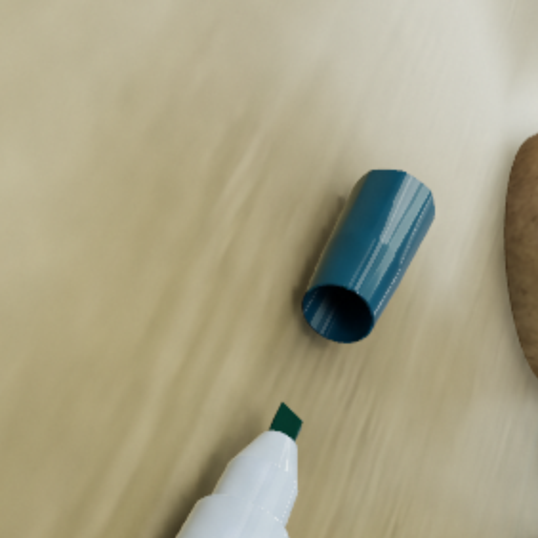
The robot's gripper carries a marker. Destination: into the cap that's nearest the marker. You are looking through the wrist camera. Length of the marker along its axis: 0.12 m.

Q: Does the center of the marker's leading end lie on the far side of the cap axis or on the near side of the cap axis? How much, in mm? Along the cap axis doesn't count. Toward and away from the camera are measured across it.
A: 0.6 mm to the near side

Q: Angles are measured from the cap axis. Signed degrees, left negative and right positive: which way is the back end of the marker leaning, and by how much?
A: +2°

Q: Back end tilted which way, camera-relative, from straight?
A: Away from the camera.

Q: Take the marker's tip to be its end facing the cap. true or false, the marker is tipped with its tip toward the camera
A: true

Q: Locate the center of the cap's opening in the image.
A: x=337, y=314

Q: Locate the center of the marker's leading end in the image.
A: x=288, y=408

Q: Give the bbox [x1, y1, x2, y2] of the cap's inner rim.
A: [303, 285, 371, 341]

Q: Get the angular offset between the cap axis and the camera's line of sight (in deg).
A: 44

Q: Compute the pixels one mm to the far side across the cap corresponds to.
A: 4.1

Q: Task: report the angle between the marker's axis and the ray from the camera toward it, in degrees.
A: 52

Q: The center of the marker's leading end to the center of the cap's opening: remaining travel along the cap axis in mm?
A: 25.6 mm

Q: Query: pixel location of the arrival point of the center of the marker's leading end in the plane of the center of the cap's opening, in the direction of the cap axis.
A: x=337, y=311
